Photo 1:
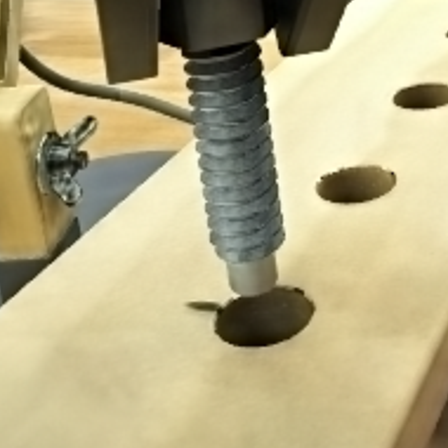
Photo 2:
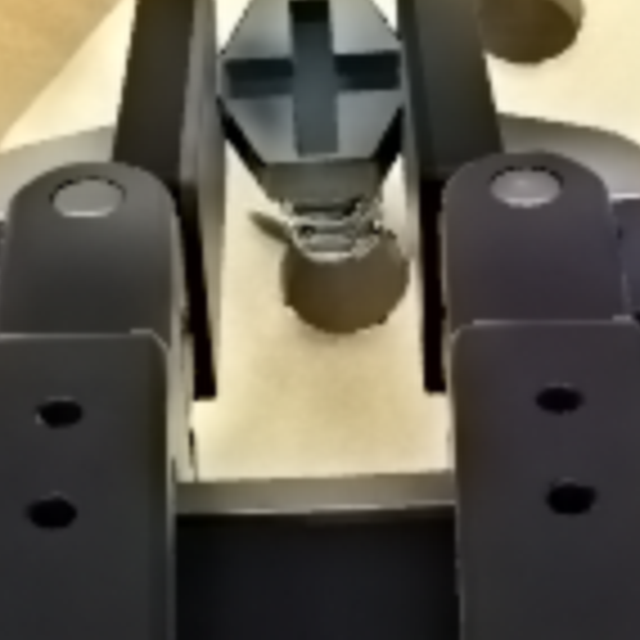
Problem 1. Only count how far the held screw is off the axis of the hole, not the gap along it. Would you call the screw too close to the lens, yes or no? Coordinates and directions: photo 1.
No
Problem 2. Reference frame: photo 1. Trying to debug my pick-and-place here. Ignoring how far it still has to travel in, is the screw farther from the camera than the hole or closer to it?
Farther
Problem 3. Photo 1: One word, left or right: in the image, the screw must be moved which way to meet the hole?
right
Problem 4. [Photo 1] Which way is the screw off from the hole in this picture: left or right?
left
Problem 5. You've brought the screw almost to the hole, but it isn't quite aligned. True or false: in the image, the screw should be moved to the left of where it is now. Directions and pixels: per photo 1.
False
